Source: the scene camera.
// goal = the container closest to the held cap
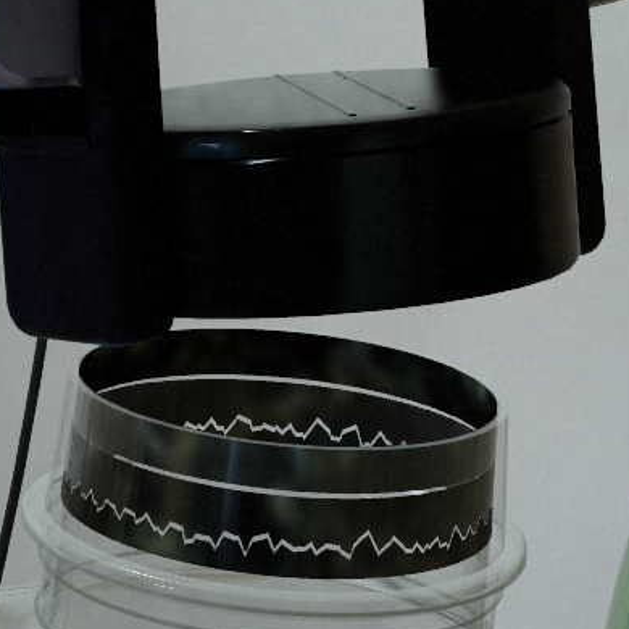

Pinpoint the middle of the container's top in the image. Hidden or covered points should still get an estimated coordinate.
[288, 384]
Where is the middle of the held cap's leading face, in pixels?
[327, 275]
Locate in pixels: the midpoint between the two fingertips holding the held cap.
[312, 314]
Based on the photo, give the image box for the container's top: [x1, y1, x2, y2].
[66, 325, 508, 450]
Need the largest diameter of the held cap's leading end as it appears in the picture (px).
507 px
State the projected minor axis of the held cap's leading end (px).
77 px
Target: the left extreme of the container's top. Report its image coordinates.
[65, 362]
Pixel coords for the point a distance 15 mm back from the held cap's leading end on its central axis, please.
[317, 137]
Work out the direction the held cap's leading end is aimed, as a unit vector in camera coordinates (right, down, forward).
[0.07, 0.99, 0.15]
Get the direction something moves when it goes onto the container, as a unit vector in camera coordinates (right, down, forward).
[-0.10, 0.97, 0.23]
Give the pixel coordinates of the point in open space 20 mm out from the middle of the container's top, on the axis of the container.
[306, 207]
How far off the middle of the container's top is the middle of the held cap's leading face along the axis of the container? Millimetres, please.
13.3 mm
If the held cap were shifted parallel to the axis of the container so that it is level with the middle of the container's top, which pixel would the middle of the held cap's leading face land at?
[315, 394]
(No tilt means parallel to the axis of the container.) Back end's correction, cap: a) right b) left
a
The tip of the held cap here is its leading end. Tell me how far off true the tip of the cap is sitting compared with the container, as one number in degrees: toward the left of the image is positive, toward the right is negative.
-9.5°
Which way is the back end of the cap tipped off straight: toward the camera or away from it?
The back end is tipped away from the camera.
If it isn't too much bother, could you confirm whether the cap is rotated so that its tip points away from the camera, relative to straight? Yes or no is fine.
No
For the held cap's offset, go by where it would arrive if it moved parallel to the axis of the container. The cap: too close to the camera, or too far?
Too close
